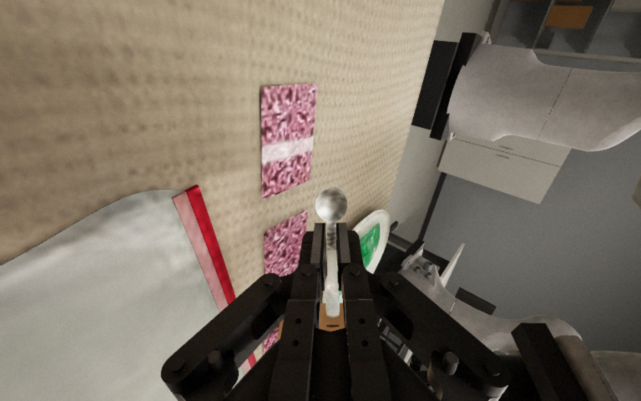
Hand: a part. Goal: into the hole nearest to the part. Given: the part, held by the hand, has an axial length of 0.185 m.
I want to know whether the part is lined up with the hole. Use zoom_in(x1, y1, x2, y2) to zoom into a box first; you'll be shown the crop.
zoom_in(280, 260, 380, 360)
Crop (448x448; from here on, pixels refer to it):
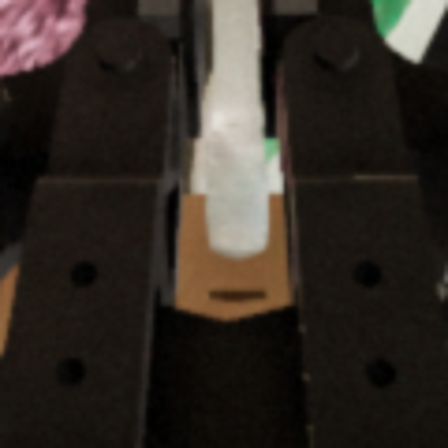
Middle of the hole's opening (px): (237, 295)
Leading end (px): (237, 255)
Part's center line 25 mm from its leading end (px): (237, 211)
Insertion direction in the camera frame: [0.06, 0.75, 0.65]
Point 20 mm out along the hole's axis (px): (234, 256)
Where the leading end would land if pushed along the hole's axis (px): (241, 311)
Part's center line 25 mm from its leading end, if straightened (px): (234, 198)
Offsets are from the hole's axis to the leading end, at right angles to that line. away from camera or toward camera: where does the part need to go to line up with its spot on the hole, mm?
away from camera, 3.8 mm
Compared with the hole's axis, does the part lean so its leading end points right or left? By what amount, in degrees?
1° left
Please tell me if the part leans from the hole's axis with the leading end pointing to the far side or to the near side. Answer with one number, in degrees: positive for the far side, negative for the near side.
7
